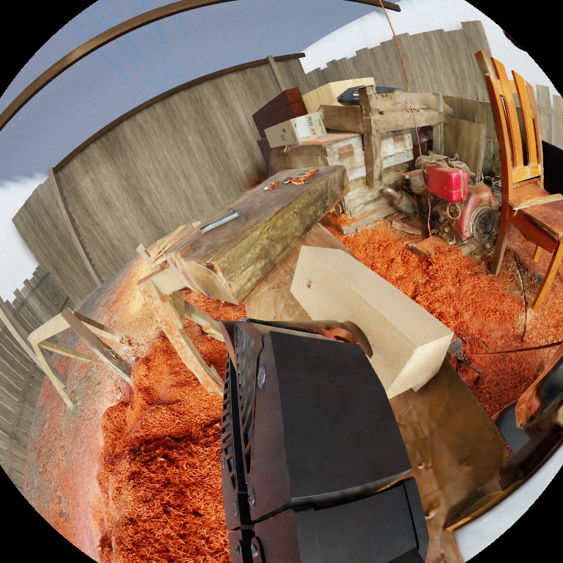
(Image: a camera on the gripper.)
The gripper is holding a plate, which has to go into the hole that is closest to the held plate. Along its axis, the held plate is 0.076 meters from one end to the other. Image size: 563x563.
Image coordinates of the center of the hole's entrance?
(356, 333)

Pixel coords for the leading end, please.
(349, 334)

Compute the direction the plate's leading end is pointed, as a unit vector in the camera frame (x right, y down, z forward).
[0.84, 0.09, 0.54]

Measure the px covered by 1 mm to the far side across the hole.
1.0

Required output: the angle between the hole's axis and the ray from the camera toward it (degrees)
47.3

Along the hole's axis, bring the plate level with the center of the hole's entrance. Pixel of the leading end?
(361, 332)

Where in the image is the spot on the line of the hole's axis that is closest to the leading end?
(343, 335)

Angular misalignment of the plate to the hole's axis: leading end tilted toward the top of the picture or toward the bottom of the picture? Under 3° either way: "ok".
ok

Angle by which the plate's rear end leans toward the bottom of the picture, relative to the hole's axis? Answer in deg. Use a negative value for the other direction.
-1.9

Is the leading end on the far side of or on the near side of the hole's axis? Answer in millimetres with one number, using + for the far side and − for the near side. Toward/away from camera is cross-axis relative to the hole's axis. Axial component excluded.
-5

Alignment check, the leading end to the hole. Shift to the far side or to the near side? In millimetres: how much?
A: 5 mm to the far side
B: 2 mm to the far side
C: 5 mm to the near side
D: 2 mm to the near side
A

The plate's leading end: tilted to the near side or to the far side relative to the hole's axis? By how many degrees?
8.6° to the far side
